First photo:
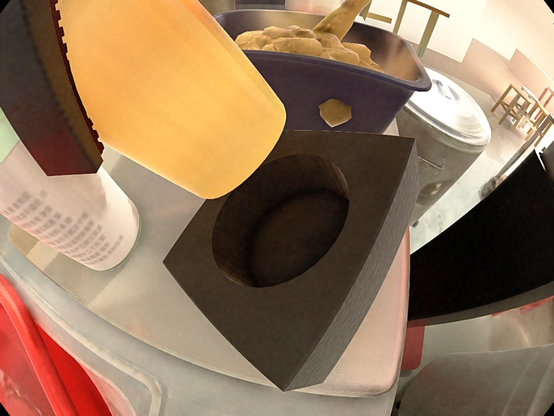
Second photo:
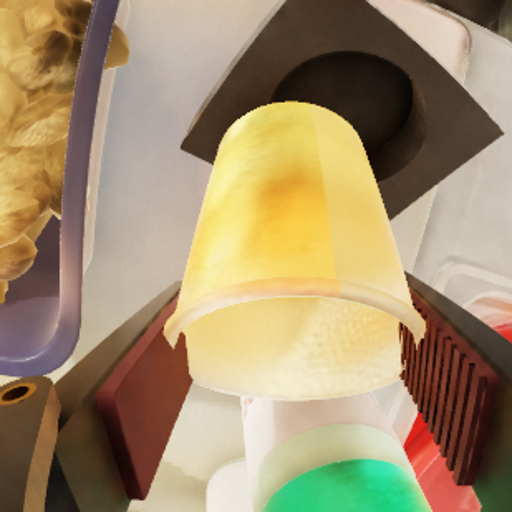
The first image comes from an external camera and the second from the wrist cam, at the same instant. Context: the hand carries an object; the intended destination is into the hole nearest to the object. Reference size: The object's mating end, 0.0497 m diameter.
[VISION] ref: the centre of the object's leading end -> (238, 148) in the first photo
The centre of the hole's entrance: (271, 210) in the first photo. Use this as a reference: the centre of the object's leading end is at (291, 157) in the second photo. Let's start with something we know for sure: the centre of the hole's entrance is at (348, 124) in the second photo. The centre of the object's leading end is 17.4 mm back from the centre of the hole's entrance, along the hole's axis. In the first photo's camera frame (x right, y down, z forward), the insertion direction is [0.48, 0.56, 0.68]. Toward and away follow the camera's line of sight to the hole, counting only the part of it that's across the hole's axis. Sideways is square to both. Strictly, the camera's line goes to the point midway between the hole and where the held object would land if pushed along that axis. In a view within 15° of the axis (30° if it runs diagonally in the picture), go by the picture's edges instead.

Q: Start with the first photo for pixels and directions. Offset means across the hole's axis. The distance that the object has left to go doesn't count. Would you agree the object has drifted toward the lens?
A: No
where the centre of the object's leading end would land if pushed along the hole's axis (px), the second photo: (291, 134)

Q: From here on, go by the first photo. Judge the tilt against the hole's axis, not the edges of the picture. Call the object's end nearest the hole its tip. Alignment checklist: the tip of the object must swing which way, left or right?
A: left
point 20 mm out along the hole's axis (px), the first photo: (238, 174)
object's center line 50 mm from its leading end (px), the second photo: (294, 284)
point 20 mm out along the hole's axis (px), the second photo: (354, 150)
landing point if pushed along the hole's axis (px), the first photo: (263, 177)
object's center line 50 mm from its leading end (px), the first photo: (133, 60)

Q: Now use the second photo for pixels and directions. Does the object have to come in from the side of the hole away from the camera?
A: Yes

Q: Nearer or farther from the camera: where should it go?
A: nearer
